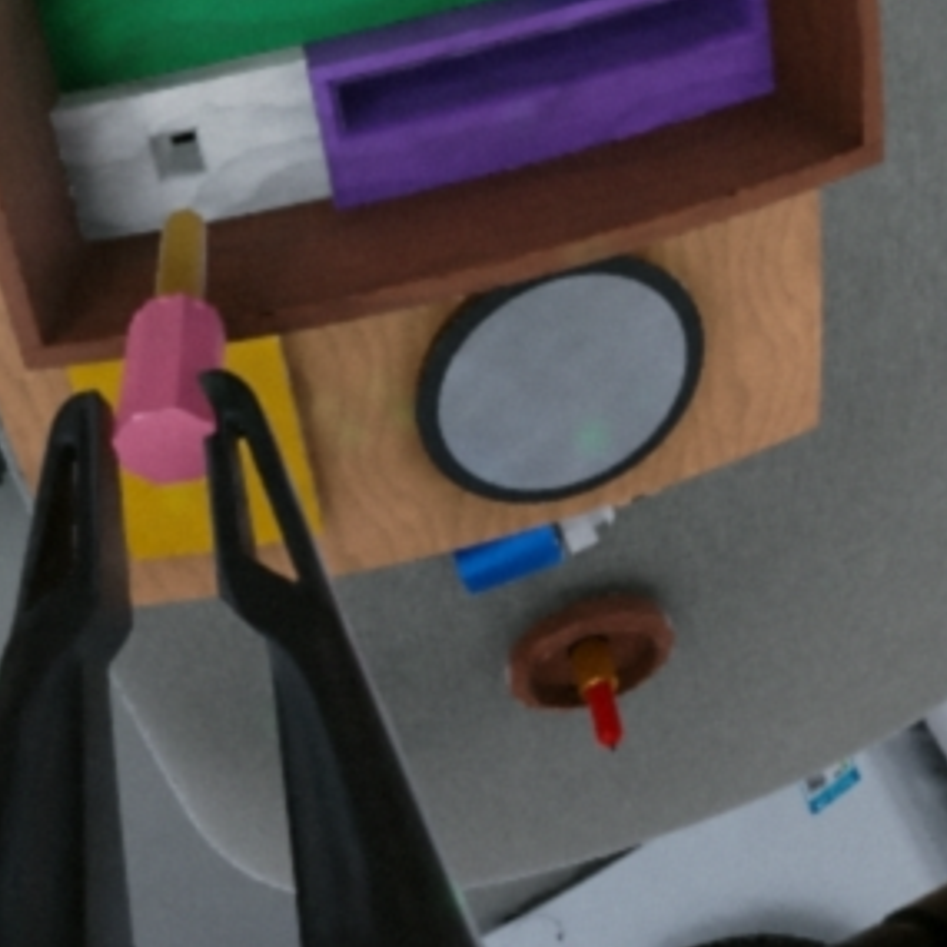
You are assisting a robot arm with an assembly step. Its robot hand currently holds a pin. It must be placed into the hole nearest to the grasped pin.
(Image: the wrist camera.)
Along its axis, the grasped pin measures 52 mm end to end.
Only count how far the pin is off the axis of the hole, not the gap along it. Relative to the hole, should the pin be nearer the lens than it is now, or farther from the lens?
Nearer
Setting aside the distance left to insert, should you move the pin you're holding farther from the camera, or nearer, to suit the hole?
Nearer
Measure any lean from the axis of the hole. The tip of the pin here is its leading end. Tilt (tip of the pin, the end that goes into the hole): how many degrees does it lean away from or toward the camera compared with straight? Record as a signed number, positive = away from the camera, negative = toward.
-4.8°
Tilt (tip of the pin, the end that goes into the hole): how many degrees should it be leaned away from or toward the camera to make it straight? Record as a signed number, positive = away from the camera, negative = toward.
4.8°
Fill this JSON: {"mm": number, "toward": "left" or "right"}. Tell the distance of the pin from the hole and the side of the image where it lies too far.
{"mm": 2.7, "toward": "right"}
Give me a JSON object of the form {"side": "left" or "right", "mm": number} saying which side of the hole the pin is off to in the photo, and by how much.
{"side": "right", "mm": 2.7}
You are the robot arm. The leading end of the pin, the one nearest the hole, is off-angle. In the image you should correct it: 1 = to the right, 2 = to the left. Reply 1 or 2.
1
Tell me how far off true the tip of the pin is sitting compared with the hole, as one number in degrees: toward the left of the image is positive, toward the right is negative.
2.8°
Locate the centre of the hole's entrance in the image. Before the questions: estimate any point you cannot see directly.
(179, 155)
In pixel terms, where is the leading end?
(185, 217)
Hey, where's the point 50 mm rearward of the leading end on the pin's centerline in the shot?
(168, 438)
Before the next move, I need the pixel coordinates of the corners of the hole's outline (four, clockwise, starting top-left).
(150, 138), (198, 128), (208, 173), (161, 182)
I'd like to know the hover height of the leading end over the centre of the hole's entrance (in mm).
20.0 mm
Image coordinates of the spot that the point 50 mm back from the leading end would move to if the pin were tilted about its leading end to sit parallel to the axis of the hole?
(152, 405)
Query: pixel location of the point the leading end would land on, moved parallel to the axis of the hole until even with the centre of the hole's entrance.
(193, 170)
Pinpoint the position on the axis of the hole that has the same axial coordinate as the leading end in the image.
(170, 202)
